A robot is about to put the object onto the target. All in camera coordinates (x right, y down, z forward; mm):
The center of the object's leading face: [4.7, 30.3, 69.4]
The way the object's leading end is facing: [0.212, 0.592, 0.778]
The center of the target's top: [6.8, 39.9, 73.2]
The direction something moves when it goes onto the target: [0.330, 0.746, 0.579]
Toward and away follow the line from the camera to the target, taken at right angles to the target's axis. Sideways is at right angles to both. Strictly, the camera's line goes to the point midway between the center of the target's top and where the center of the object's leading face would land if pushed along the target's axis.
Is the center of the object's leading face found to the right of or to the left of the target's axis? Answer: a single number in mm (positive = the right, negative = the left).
2
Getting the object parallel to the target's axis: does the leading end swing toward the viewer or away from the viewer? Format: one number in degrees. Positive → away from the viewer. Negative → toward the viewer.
-16
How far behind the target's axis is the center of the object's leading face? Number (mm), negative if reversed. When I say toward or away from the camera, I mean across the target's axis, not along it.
2
